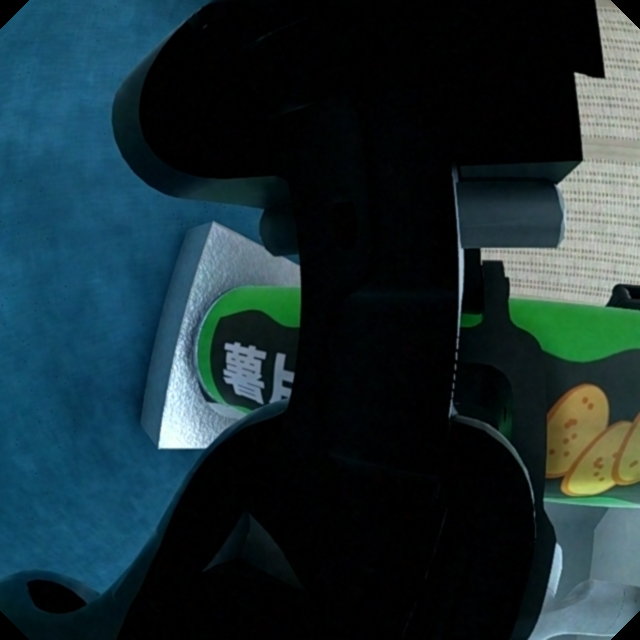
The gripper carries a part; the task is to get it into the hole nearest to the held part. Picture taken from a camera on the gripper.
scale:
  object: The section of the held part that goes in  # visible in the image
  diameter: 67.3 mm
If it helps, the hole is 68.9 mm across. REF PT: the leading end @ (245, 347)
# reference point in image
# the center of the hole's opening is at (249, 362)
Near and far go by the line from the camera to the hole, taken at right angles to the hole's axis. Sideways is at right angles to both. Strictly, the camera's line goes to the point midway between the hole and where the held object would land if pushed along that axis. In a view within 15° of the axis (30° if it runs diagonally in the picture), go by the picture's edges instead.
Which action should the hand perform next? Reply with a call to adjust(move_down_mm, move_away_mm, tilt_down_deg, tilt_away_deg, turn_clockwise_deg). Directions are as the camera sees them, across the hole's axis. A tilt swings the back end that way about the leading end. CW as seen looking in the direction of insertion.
adjust(7.5, 10.2, 4, -5, 0)
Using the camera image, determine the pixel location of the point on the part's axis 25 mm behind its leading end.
(278, 354)
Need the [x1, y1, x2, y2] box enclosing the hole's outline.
[196, 303, 292, 418]
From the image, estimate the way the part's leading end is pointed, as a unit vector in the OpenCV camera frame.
[-0.82, -0.09, 0.57]
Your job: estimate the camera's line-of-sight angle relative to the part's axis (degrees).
42.1
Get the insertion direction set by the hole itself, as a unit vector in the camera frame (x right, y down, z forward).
[-0.75, -0.12, 0.65]
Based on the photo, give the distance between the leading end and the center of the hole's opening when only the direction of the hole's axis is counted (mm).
4.6
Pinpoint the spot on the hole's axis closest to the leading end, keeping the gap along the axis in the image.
(254, 364)
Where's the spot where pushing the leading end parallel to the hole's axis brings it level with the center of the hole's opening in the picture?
(240, 345)
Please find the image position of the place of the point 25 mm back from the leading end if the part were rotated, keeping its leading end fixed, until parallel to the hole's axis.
(275, 356)
